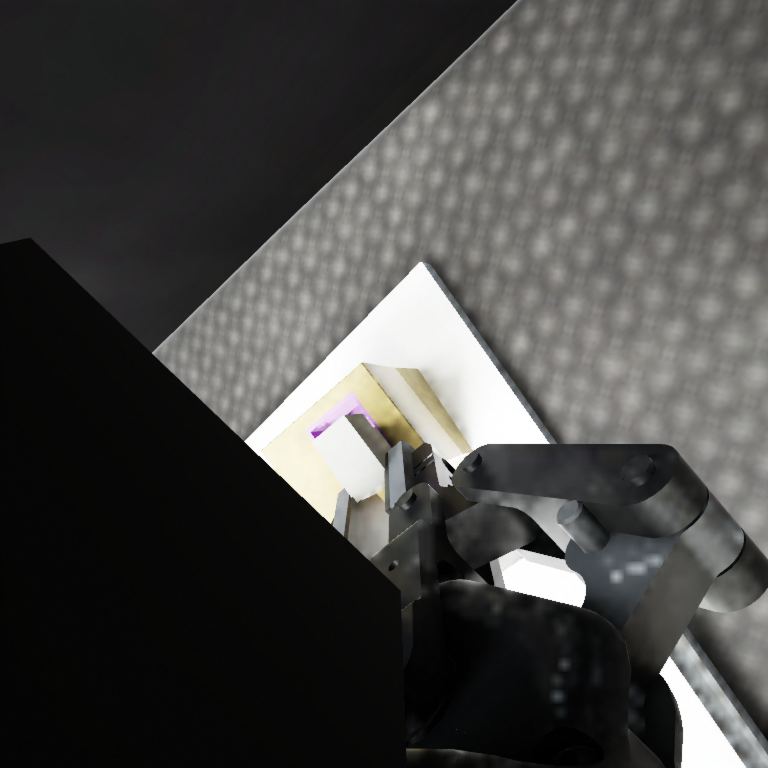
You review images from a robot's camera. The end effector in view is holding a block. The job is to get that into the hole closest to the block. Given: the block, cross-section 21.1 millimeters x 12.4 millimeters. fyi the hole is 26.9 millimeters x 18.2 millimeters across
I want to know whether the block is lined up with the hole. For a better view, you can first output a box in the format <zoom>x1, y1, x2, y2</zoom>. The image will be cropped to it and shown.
<zoom>260, 310, 520, 570</zoom>
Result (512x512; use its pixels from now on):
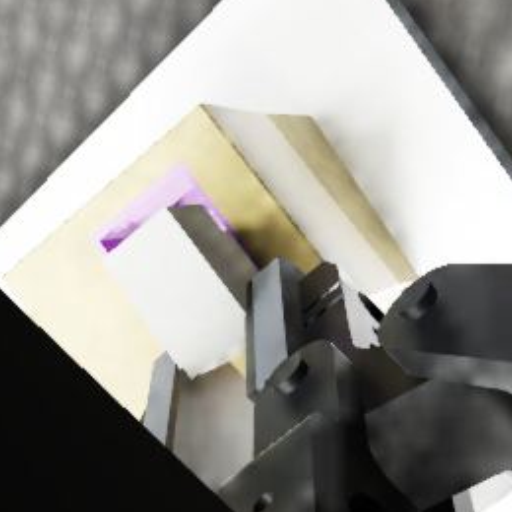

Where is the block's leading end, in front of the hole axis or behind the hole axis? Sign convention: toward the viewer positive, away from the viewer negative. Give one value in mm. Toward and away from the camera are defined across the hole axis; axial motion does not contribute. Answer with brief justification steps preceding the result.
Leading end at (232, 278), hole at (189, 272)
Gap along the axis ≈ 0.7 mm
Pushed straight in, it lands at (234, 277)
Its miss has a component of 42.5 px toward the viewer
Scale that way ≈ 6.01 px/mm
Offset = 42.5 / 6.01 = 7.1 mm
So: 7.1

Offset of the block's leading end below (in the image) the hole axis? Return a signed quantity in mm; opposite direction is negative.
2.4

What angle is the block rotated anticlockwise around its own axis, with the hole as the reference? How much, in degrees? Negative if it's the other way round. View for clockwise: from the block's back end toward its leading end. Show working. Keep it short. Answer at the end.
Across its leading end, its midline runs from (201, 236) to (264, 320)
Matched to the hole, that would run from (201, 236) to (265, 320)
So it's rolled about 0°
So: 0

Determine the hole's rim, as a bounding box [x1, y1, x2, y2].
[98, 170, 284, 374]

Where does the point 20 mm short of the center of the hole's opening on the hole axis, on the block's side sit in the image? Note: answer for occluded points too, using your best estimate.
(143, 281)

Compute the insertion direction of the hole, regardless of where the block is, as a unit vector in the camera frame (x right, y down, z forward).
[0.29, 0.02, 0.96]

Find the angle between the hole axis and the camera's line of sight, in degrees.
20

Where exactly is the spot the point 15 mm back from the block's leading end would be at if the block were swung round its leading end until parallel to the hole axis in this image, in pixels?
(202, 285)

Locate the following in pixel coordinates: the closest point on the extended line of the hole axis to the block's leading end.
(188, 272)
